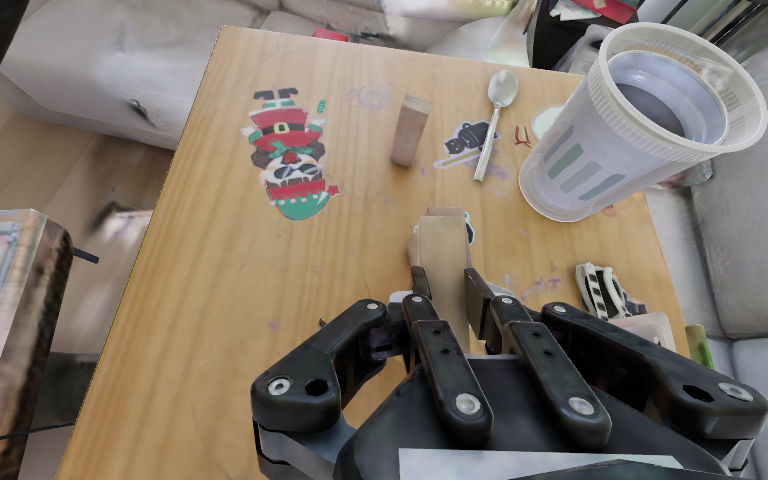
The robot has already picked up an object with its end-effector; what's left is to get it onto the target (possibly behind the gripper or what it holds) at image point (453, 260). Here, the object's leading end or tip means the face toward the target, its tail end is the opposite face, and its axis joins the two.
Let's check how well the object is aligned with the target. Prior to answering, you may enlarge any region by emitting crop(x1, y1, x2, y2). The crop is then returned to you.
crop(320, 130, 610, 420)
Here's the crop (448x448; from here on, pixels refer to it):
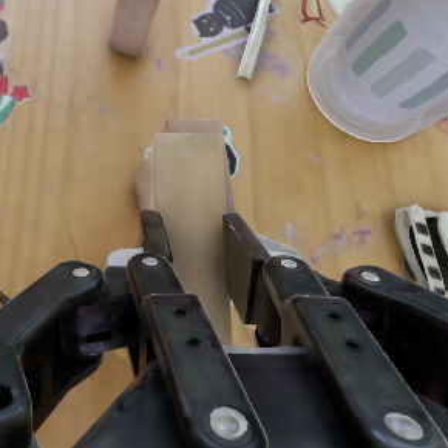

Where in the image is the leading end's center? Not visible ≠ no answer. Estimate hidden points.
(184, 241)

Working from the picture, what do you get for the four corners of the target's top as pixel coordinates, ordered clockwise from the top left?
(165, 117), (222, 118), (251, 296), (186, 298)

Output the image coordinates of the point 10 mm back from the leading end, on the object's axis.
(188, 238)

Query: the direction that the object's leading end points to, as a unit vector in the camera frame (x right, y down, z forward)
[0.01, 0.26, 0.96]

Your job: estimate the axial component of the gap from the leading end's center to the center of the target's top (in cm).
0.77 cm

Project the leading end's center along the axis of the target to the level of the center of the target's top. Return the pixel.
(178, 246)

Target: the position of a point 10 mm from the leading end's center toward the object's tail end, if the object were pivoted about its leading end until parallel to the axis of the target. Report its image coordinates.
(192, 235)

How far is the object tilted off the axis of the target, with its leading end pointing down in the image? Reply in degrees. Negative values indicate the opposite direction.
-7

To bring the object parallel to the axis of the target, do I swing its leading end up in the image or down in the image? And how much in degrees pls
down, 7°

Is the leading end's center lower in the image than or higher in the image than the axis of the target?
lower

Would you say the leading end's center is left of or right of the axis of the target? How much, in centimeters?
left, 1.26 cm

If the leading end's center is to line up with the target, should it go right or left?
right

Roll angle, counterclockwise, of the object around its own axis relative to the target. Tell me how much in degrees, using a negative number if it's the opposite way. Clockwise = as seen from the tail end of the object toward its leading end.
-4

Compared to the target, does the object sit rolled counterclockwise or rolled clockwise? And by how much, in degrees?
clockwise, 4°

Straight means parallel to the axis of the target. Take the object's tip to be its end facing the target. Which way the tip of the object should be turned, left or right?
It should be turned to the left.
